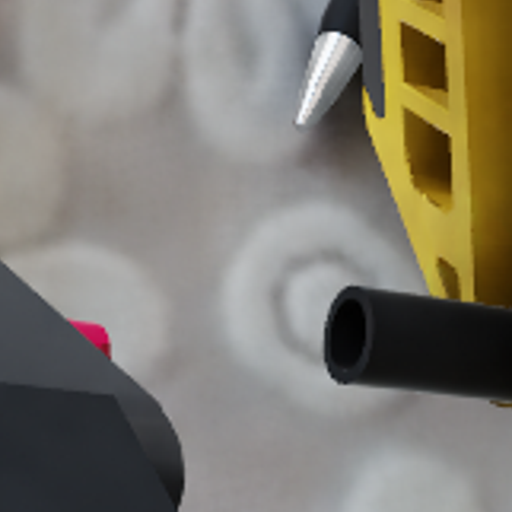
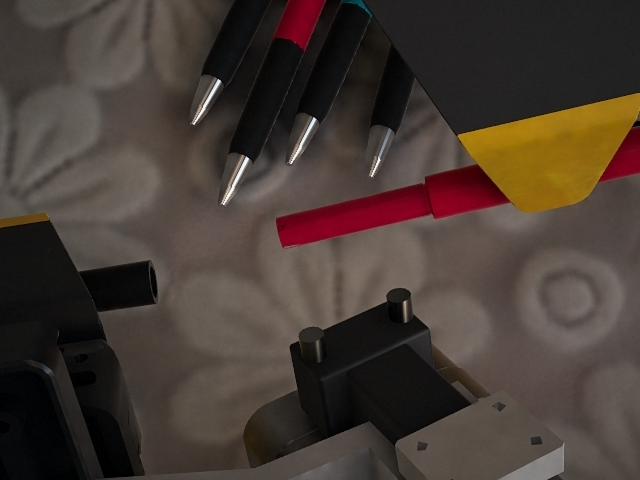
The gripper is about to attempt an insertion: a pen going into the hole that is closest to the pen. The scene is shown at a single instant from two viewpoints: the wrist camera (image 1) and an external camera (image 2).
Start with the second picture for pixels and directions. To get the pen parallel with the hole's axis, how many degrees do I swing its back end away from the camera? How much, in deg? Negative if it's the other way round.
7
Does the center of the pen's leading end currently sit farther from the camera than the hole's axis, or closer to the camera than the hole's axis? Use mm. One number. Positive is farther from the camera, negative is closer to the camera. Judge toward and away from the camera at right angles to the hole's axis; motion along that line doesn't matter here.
1
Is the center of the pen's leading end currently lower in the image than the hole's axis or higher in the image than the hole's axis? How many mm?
higher, 7 mm
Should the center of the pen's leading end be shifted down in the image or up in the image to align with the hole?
down
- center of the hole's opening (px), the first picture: (347, 334)
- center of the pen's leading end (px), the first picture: (91, 362)
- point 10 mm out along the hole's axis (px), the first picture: (264, 323)
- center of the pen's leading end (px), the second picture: (280, 233)
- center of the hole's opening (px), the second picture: (153, 282)
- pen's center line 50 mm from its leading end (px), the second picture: (495, 183)
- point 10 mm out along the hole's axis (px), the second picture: (196, 275)
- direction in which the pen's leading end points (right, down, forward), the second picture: [-0.97, 0.22, 0.12]
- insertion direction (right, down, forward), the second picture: [-0.99, 0.15, 0.00]
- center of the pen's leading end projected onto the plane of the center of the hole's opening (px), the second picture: (149, 253)
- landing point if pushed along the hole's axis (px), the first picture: (358, 393)
